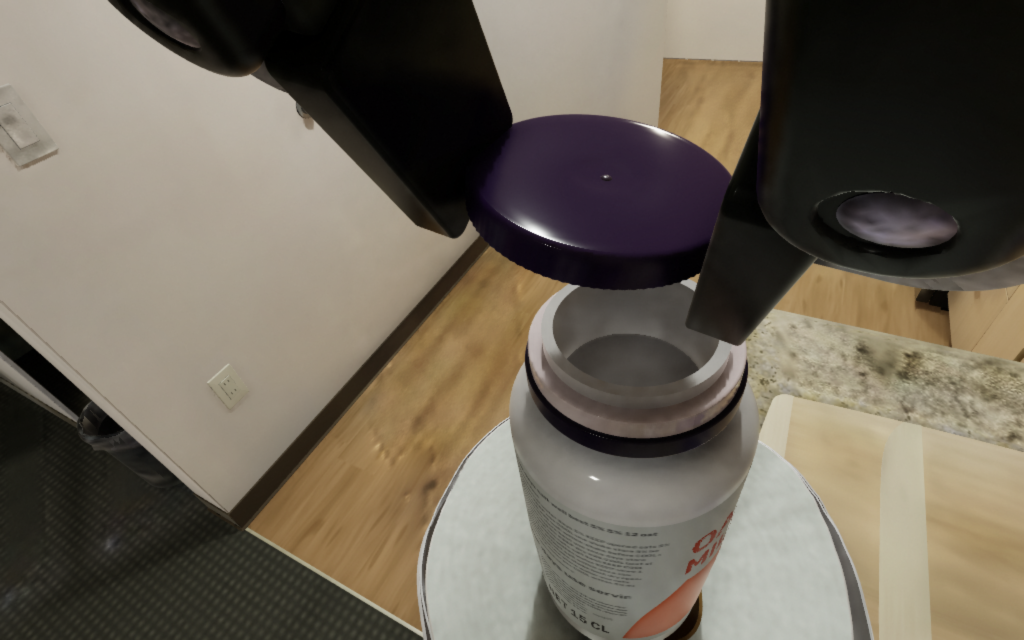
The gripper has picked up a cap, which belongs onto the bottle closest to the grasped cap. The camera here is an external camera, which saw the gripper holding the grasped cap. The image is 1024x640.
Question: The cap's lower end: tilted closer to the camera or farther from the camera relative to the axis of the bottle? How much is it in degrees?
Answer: 0 deg
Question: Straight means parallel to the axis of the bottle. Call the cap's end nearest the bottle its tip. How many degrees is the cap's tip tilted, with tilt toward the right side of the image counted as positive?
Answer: -10°
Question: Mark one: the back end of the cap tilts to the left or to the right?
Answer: right
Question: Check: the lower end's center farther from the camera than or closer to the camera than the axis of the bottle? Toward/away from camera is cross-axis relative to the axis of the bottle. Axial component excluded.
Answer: farther
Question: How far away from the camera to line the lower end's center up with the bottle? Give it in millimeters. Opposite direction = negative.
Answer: -1.0
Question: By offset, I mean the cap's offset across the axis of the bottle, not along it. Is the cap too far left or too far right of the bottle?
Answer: left
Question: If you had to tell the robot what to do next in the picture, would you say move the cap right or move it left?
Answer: I'd say move it right.
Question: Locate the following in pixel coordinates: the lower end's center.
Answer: (596, 202)
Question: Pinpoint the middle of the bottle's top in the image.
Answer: (633, 322)
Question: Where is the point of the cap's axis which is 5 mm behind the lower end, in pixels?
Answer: (602, 171)
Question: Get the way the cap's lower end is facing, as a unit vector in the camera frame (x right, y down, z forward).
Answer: [-0.05, 0.70, 0.71]
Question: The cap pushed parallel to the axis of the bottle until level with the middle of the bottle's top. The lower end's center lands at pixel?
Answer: (597, 317)
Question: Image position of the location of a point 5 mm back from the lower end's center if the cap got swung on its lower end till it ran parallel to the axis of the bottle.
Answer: (596, 171)
